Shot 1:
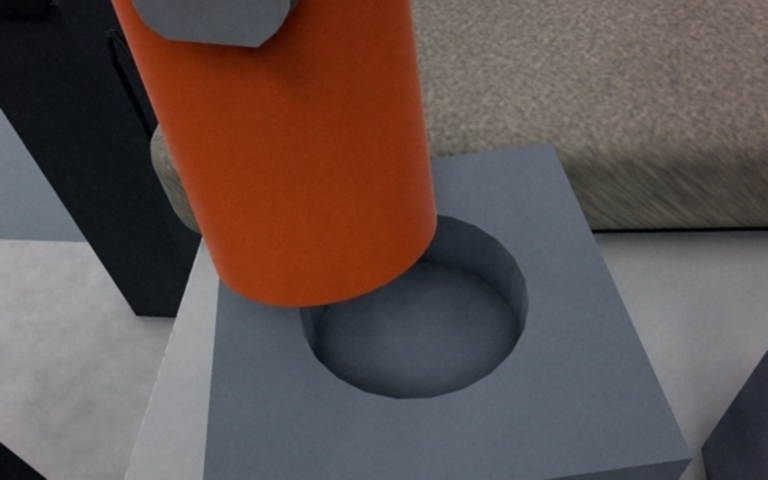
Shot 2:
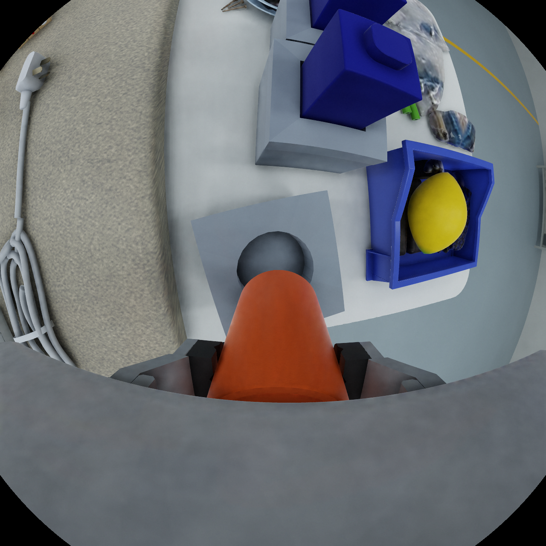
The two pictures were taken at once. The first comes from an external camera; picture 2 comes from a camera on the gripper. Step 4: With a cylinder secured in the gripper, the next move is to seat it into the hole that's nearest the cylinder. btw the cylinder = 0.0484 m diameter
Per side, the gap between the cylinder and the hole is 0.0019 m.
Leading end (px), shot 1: (325, 233)
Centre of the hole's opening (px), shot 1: (412, 295)
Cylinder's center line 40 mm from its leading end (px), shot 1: (280, 53)
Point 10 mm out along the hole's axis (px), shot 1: (409, 267)
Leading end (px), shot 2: (278, 306)
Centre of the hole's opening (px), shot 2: (276, 270)
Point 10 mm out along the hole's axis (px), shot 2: (279, 274)
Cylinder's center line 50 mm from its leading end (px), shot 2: (278, 360)
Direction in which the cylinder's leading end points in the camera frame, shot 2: [0.02, -0.34, 0.94]
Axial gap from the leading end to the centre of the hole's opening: 18 mm
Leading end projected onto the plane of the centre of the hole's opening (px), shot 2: (272, 296)
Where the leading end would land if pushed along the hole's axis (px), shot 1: (337, 284)

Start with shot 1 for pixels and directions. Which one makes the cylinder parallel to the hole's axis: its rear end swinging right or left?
Right

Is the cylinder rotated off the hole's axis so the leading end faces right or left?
Right

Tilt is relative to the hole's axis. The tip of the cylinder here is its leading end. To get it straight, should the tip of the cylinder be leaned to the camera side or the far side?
Lean it 13° to the far side.

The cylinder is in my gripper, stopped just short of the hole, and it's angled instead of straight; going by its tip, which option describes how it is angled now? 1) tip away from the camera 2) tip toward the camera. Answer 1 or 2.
2

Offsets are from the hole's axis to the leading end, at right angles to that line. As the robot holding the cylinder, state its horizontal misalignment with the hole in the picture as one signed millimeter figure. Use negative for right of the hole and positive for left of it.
+17 mm

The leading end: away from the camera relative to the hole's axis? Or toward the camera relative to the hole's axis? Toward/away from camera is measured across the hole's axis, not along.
Away

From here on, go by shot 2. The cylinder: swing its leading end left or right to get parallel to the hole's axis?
Left
